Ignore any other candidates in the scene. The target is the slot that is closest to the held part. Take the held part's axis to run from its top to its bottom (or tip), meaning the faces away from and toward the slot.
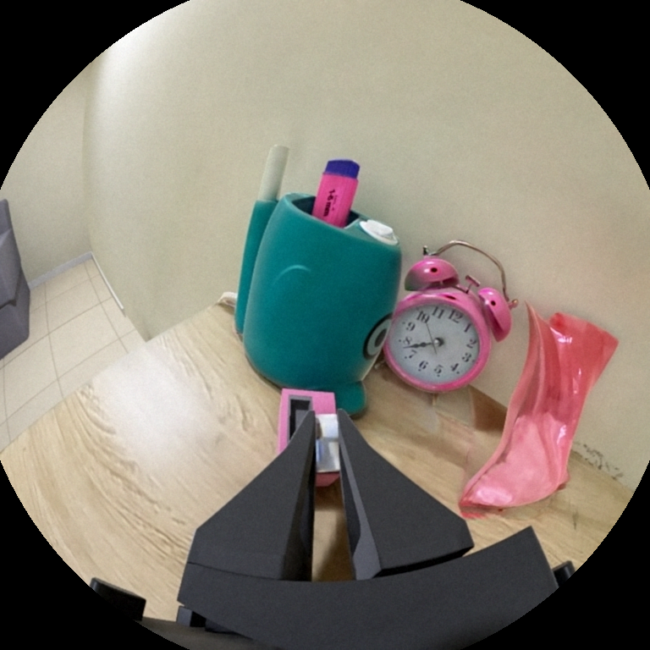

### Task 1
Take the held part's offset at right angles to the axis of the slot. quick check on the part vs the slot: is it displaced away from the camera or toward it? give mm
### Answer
toward the camera, 11.2 mm
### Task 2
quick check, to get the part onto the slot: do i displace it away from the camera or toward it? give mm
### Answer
away from the camera, 11.2 mm
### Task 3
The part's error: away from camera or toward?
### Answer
Toward the camera.
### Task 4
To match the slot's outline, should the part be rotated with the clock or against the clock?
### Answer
with
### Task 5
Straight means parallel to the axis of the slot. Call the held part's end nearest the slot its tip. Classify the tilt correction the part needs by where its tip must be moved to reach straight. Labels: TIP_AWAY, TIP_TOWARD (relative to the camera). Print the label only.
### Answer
TIP_TOWARD
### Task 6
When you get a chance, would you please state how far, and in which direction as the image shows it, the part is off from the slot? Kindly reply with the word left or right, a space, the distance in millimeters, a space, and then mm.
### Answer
right 16.1 mm
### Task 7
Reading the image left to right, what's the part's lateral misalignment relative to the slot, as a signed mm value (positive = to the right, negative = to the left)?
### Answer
+16.1 mm
